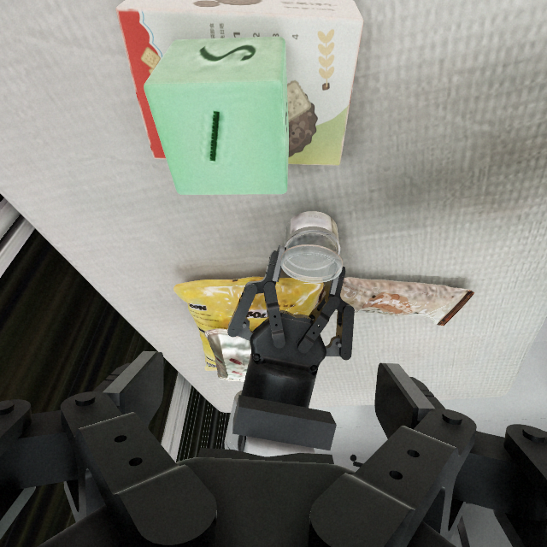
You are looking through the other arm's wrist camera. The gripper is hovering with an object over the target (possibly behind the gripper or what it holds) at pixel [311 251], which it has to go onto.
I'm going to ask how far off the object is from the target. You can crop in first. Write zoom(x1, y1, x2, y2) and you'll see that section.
zoom(260, 220, 360, 320)
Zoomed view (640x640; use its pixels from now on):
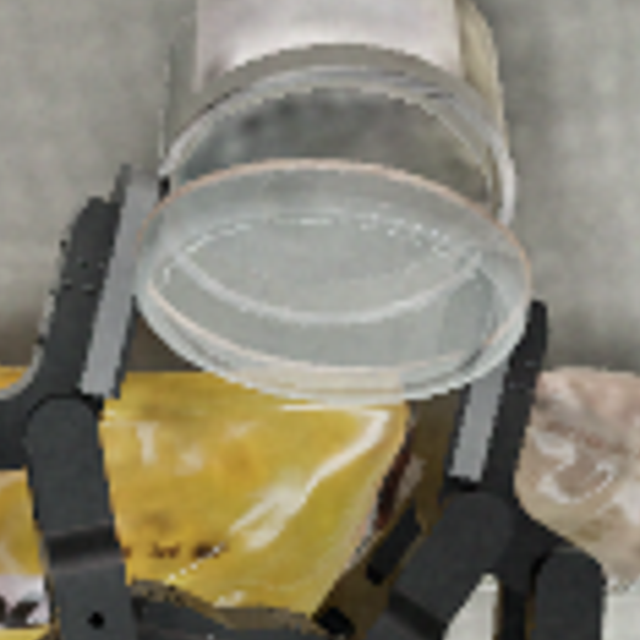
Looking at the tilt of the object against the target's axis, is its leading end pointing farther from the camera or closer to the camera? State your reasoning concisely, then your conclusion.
Leading end at [331, 270]
10 mm back along its center line: [325, 324]
If it were straight, that would be at [333, 317]
The difference has a component of 8.2 px farther from the camera
At about 4.25 px/mm, that's 8.2 / 4.25 = 1.9 mm
Its tail end leans asin(1.9 / 10) = 11° that way, so its leading end points closer to the camera
Answer: Closer
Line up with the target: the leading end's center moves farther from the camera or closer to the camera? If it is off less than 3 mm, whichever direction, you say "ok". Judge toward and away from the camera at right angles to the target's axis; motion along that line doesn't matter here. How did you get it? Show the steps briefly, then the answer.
Leading end at [331, 270], target at [333, 206]
Gap along the axis ≈ 14.4 mm
Pushed straight on, it lands at [329, 207]
Its miss has a component of 0.3 px farther from the camera
Scale that way ≈ 4.31 px/mm
Offset = 0.3 / 4.31 = 0.1 mm
Answer: ok
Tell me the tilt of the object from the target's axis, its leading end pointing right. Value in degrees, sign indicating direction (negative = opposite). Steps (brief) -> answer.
Leading end at [331, 270]
10 mm back along its center line: [325, 324]
If it were straight, that would be at [333, 317]
The difference has a component of 7.8 px left
At about 6.39 px/mm, that's 7.8 / 6.39 = 1.2 mm
Its tail end leans asin(1.2 / 10) = 7° that way, so its leading end points right
Answer: 7
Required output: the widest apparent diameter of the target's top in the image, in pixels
363
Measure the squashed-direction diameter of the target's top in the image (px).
254
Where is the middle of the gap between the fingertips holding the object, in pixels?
[317, 231]
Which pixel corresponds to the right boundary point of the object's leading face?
[532, 283]
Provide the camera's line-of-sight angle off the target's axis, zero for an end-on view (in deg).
45
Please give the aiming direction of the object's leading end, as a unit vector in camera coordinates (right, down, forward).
[0.14, -0.86, 0.49]
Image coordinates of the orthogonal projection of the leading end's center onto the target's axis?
[335, 270]
